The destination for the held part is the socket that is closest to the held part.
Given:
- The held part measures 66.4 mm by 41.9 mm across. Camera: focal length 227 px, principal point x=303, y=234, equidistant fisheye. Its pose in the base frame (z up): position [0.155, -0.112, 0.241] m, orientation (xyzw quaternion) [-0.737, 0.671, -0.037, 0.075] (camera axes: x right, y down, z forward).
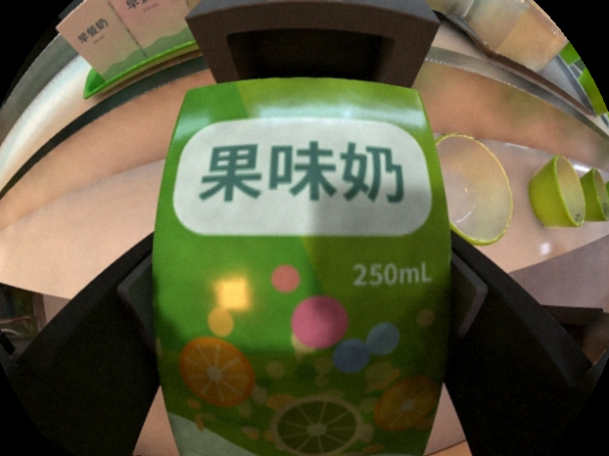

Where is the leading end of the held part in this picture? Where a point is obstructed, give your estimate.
x=302, y=120
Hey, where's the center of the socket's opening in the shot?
x=309, y=67
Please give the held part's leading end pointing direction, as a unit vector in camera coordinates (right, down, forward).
[0.01, -0.99, 0.15]
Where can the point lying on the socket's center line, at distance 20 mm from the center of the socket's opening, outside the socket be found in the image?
x=305, y=98
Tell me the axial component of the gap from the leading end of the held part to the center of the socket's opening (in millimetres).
36.5 mm
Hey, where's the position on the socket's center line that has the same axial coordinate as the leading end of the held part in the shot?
x=301, y=131
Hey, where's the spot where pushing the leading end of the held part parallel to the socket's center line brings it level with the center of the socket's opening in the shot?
x=311, y=57
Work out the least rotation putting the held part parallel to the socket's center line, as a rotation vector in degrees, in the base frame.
[0, 0, -5]
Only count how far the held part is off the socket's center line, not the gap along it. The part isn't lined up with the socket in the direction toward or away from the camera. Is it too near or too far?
Too near
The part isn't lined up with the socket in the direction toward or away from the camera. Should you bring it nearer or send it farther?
Farther
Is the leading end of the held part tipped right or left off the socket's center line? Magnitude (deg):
Left, 5°
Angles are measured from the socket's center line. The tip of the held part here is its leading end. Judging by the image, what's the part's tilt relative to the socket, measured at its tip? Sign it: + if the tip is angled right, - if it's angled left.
-5°
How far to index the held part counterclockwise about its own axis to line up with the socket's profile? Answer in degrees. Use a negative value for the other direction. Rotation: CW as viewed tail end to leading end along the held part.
3
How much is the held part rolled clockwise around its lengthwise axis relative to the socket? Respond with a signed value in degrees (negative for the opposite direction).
3
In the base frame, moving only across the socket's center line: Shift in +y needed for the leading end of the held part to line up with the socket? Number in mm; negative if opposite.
0.8
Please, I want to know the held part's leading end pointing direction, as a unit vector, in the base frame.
[1.00, 0.09, 0.01]
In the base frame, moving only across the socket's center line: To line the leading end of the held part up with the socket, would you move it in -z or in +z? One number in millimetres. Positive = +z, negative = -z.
-6.2
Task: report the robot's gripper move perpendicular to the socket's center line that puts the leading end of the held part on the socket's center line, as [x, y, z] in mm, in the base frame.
[0.0, 0.8, -6.2]
